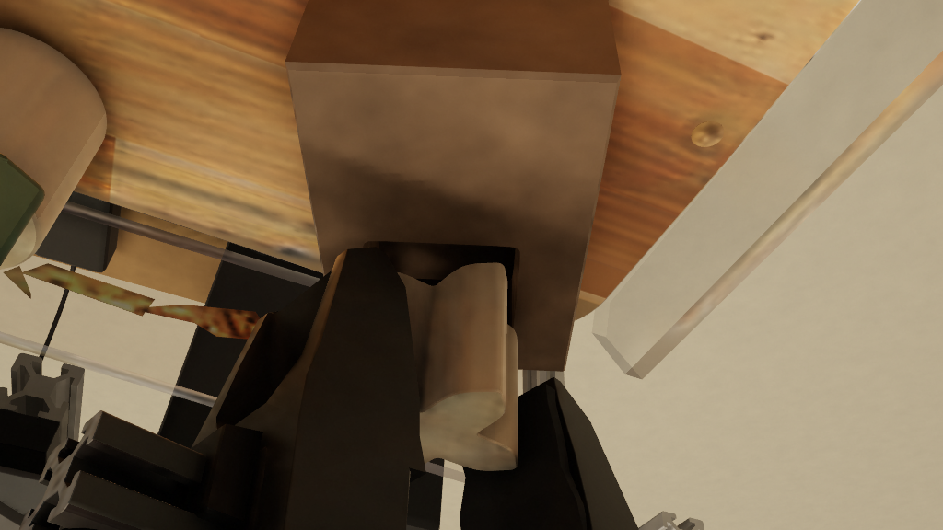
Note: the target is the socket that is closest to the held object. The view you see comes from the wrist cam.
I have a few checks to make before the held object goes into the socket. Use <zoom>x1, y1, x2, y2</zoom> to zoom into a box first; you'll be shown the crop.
<zoom>260, 130, 630, 500</zoom>
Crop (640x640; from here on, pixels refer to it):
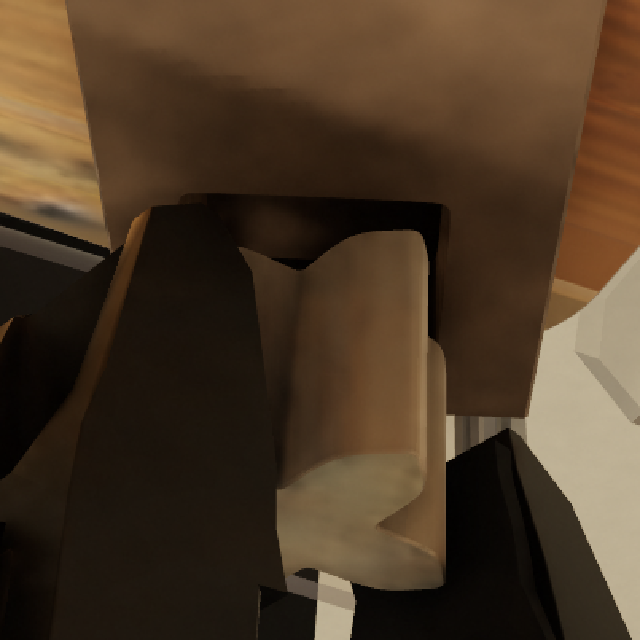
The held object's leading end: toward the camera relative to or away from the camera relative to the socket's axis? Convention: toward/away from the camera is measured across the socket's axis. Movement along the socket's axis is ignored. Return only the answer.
away
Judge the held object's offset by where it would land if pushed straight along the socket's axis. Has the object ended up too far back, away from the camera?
Yes
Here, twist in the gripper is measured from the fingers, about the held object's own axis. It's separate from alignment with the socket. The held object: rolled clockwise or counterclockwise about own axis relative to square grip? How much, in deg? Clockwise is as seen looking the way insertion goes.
34.8 deg clockwise
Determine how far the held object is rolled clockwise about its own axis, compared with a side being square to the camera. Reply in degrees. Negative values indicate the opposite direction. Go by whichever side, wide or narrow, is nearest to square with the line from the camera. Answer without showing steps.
-13.0
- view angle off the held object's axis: 51.8 deg
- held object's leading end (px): (312, 314)
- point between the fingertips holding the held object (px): (298, 394)
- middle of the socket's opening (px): (315, 284)
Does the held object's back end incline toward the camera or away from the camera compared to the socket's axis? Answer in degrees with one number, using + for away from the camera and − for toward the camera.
1.5
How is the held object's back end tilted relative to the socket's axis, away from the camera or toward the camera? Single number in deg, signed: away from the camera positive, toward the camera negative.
1.5
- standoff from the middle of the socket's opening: 2.2 mm
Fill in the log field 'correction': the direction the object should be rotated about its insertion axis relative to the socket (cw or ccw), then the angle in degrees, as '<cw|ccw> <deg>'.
cw 9.3
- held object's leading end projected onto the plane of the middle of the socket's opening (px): (314, 297)
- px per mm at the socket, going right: 9.9
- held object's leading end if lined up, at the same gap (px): (313, 300)
